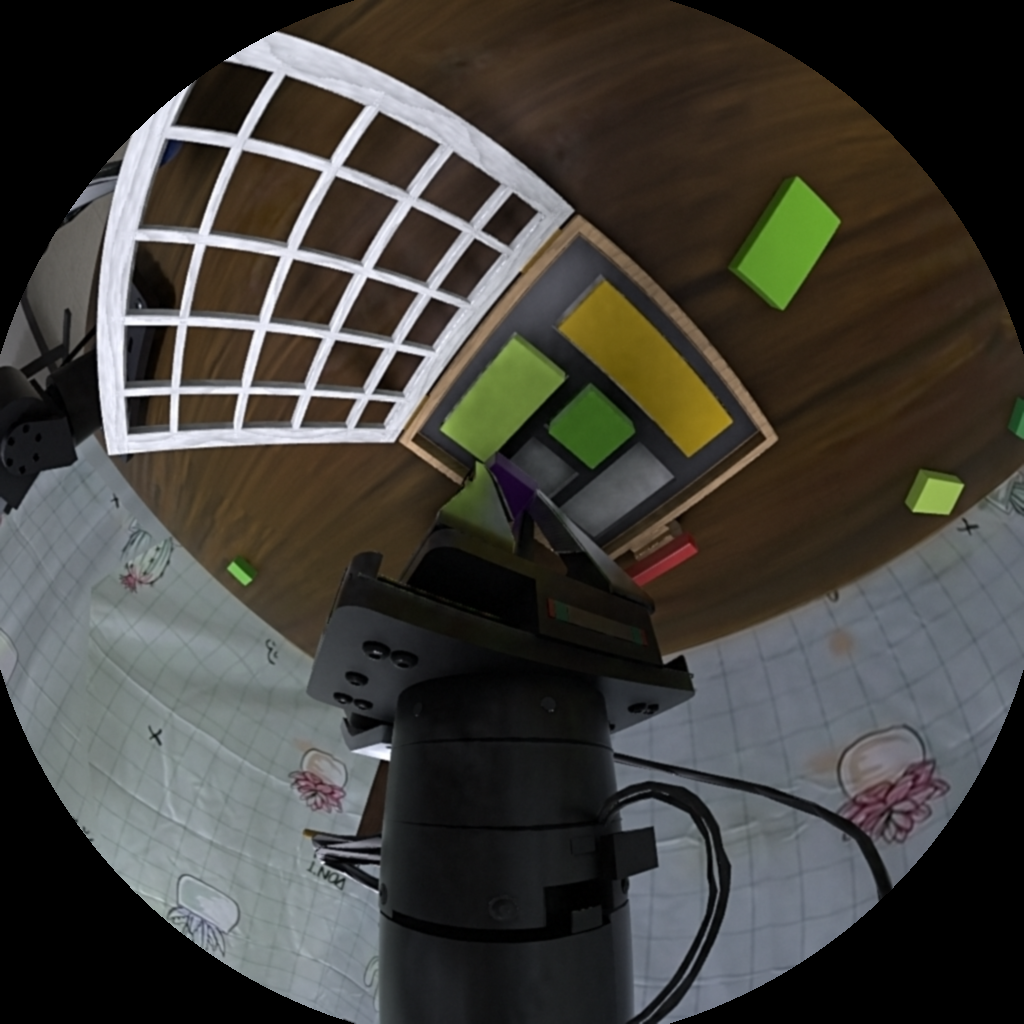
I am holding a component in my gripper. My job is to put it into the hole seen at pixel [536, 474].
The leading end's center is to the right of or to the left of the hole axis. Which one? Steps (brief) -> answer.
Leading end at (498, 484), hole at (536, 474)
Gap along the axis ≈ 11.7 mm
Pushed straight in, it lands at (502, 471)
Its miss has a component of 33.2 px to the left
Scale that way ≈ 2.02 px/mm
Offset = 33.2 / 2.02 = 16.4 mm
Answer: Left
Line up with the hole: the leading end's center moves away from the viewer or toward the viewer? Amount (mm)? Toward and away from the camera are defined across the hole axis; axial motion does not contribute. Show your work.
Leading end at (498, 484), hole at (536, 474)
Gap along the axis ≈ 11.7 mm
Pushed straight in, it lands at (502, 471)
Its miss has a component of 6.3 px away from the viewer
Scale that way ≈ 1.68 px/mm
Offset = 6.3 / 1.68 = 3.8 mm
Answer: 3.8 mm toward
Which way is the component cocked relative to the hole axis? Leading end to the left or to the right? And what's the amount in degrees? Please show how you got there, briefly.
Leading end at (498, 484)
10 mm back along its center line: (498, 497)
If it were straight, that would be at (494, 497)
The difference has a component of 4.0 px to the right
At about 2.21 px/mm, that's 4.0 / 2.21 = 1.8 mm
Its tail end leans asin(1.8 / 10) = 10° that way, so its leading end points to the left
Answer: 10° left
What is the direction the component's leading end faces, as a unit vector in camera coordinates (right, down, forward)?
[-0.02, -0.64, 0.77]
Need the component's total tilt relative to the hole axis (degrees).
11
